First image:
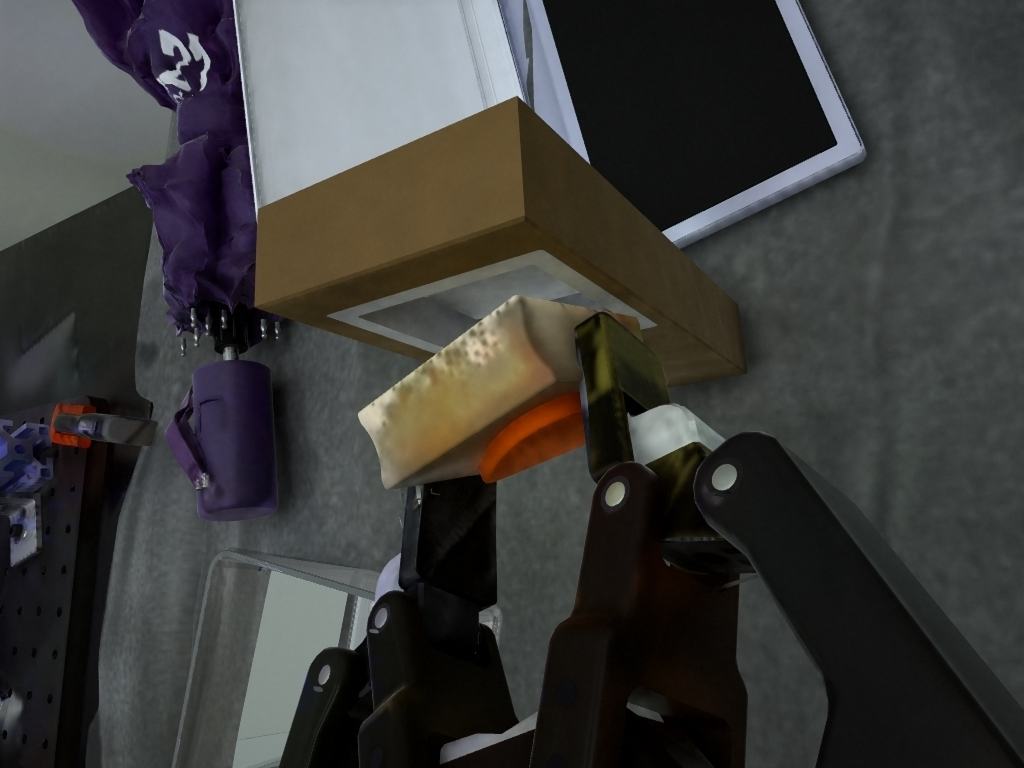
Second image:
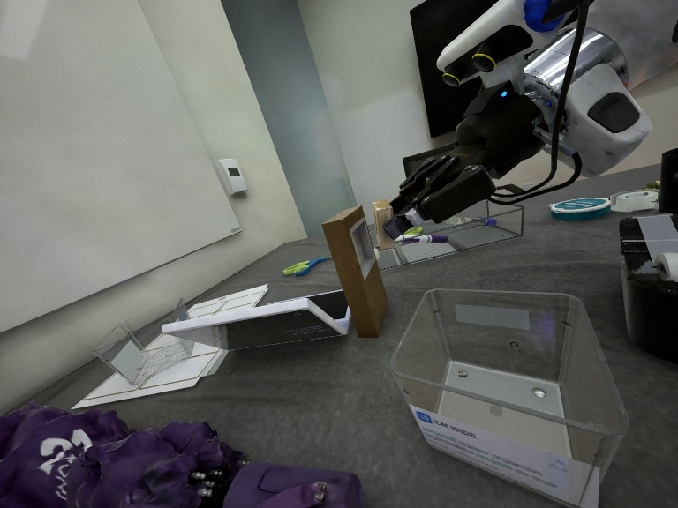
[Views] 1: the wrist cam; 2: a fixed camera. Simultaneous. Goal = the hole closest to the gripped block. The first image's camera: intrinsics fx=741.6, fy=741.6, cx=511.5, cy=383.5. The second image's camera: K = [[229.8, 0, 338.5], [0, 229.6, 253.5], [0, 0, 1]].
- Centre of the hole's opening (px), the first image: (501, 320)
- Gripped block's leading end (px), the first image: (502, 361)
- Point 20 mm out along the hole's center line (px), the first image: (504, 394)
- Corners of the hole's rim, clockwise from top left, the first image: (356, 316), (533, 264), (632, 324), (478, 360)
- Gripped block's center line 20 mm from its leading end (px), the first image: (537, 441)
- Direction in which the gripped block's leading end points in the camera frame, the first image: [-0.39, -0.88, 0.28]
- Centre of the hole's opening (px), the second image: (364, 246)
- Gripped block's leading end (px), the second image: (376, 224)
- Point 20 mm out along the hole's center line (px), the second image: (379, 243)
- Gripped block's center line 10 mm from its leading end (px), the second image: (383, 223)
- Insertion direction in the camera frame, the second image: [-0.89, 0.15, 0.43]
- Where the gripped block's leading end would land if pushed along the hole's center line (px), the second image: (362, 227)
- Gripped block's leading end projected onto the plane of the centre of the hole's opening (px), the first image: (498, 285)
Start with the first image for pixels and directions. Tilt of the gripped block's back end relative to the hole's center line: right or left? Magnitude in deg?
Right, 19.8°
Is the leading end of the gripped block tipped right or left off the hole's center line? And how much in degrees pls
Left, 19.8°
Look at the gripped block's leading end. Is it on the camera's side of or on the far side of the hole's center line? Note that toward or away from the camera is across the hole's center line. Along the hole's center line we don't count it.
Camera's side
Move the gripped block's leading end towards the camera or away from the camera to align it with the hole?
Away
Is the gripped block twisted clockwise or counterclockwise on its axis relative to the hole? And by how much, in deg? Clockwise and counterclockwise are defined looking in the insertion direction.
Counterclockwise, 5.8°
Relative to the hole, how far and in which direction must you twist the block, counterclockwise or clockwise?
Twist it 5.8° clockwise.
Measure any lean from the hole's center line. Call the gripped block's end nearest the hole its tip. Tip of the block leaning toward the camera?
No
